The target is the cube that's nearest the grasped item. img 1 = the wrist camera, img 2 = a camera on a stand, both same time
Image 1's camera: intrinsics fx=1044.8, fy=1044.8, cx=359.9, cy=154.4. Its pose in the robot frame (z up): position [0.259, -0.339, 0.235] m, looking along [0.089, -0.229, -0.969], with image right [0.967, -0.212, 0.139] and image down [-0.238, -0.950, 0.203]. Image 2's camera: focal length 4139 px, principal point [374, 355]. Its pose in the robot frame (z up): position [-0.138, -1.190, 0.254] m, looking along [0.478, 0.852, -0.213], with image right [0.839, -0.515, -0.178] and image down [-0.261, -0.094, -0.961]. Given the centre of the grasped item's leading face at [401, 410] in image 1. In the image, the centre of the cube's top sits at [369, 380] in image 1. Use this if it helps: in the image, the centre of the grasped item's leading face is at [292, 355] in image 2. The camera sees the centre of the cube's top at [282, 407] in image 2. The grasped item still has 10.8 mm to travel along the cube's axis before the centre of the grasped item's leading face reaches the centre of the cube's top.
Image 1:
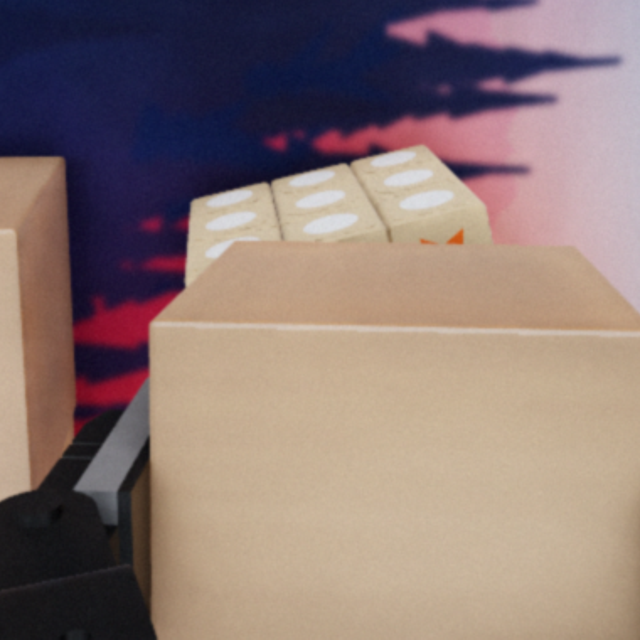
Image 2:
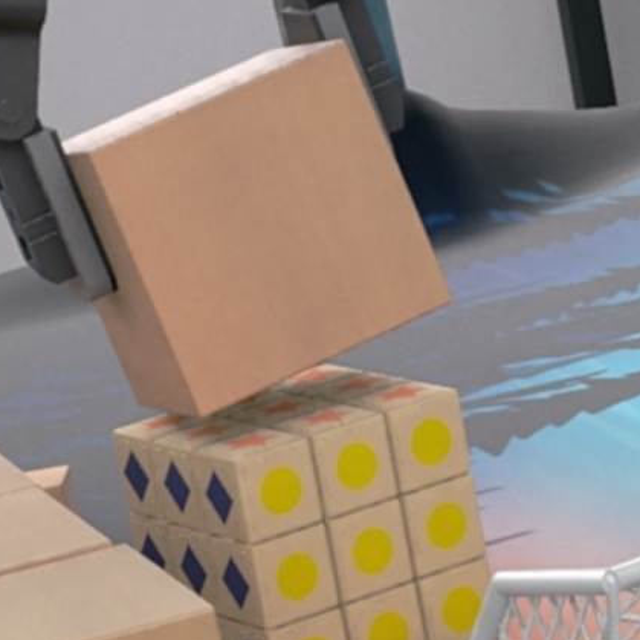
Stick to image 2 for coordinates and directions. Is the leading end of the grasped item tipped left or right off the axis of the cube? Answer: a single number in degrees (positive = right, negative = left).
12
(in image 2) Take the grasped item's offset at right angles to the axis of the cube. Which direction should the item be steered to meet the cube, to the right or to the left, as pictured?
It should be steered to the left.
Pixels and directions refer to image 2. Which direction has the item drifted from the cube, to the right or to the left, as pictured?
It has drifted to the right.
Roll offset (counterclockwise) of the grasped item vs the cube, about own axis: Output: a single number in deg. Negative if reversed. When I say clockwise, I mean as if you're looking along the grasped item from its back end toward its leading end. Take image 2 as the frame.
-13
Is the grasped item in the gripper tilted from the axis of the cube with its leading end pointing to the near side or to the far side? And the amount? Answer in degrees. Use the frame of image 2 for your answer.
4 degrees to the near side
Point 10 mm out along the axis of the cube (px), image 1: [377, 404]
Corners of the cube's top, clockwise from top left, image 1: [181, 278], [486, 201], [540, 473], [256, 552]
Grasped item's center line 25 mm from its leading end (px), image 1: [400, 464]
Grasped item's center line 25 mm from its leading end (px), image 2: [247, 248]
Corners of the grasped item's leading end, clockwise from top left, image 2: [137, 406], [377, 296], [455, 301], [201, 419]
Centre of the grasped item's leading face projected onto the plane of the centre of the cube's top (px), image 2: [302, 404]
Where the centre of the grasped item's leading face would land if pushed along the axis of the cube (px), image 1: [391, 385]
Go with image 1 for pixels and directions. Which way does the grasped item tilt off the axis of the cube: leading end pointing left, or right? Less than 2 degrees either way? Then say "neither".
Right
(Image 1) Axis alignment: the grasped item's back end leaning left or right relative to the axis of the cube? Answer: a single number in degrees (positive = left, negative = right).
7
